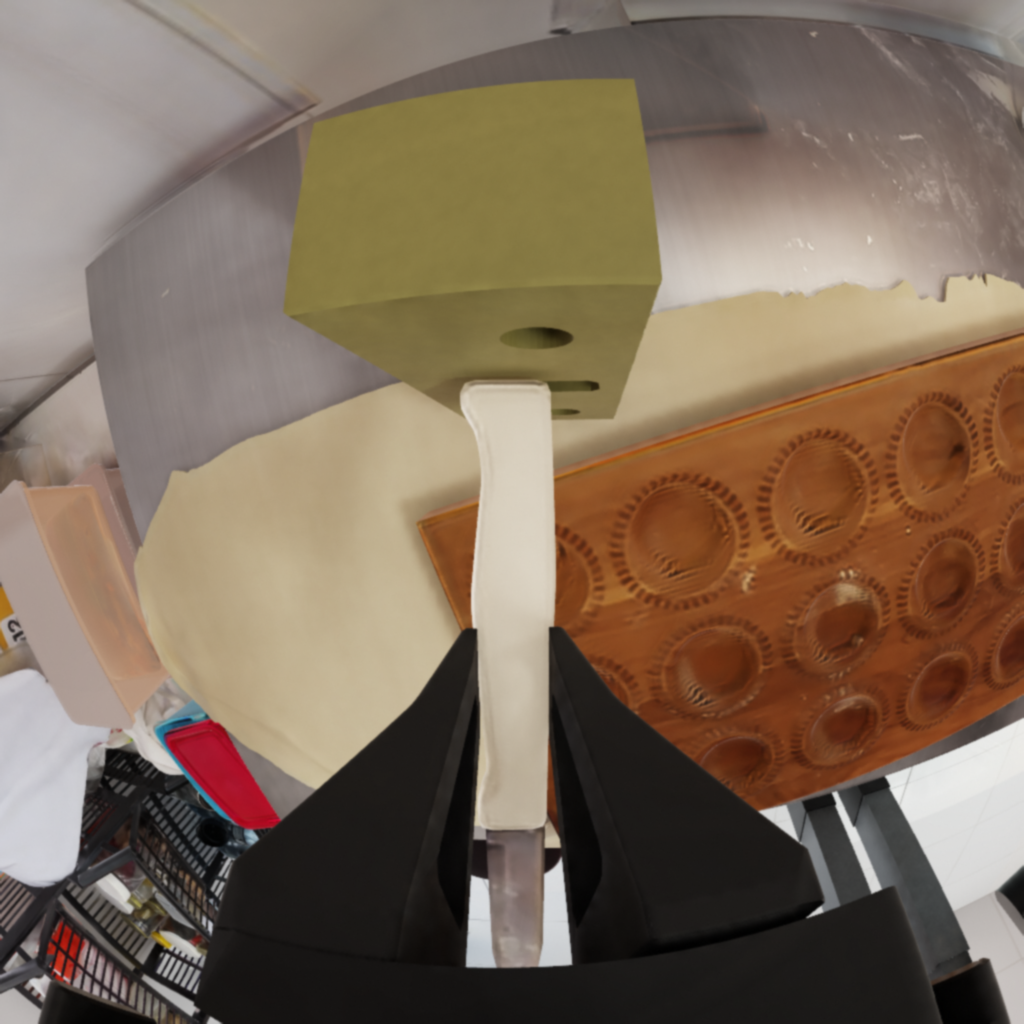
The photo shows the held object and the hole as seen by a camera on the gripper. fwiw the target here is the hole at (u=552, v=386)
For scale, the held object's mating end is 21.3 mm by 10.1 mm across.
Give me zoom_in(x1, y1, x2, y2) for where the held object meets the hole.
zoom_in(250, 210, 670, 630)
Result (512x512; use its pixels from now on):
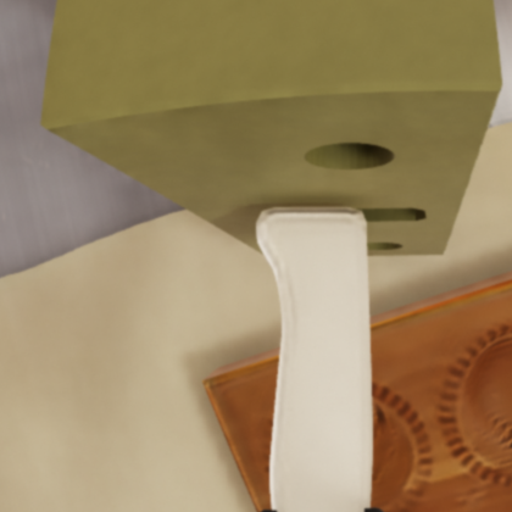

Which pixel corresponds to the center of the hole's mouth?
(369, 215)

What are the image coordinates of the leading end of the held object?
(312, 212)

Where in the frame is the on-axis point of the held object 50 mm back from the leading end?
(313, 476)

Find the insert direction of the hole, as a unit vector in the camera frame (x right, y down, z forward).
[-0.01, -1.00, -0.04]

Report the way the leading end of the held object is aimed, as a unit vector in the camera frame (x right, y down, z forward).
[0.00, -1.00, 0.09]

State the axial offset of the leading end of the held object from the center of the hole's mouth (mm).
1.8 mm

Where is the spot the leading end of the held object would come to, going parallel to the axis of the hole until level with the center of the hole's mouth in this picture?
(312, 203)

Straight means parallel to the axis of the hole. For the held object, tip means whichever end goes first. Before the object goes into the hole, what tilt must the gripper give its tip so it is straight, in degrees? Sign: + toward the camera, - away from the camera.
+7°

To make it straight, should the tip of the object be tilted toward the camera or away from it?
The tip should be tilted 7° toward the camera.

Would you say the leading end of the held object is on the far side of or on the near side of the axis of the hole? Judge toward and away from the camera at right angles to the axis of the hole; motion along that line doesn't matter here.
Near side

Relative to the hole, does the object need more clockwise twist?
No.
